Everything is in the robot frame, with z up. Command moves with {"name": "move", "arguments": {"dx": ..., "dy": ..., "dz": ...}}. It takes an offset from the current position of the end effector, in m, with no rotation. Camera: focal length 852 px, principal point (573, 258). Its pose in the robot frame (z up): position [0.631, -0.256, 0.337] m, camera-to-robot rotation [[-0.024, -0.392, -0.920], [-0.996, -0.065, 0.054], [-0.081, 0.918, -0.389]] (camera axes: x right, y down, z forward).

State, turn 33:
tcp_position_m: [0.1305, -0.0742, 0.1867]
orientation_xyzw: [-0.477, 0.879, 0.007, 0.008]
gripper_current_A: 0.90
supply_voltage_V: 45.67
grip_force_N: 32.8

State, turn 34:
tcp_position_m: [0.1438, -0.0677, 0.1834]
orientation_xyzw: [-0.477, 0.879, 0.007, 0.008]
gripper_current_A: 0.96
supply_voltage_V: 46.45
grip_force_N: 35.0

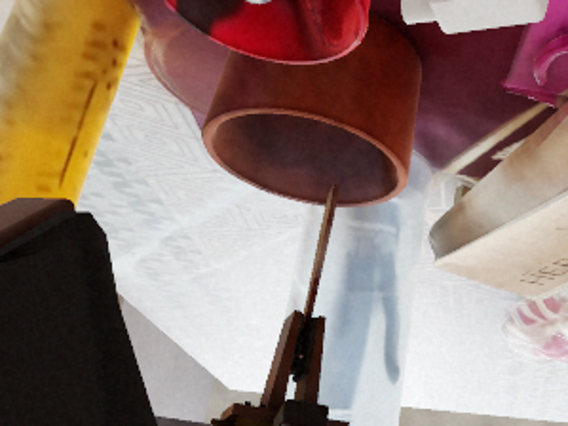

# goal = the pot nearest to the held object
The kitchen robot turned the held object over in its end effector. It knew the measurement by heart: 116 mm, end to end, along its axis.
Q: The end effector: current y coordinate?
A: -0.0677 m

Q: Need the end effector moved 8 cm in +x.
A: {"name": "move", "arguments": {"dx": 0.0800, "dy": 0.0000, "dz": 0.0000}}
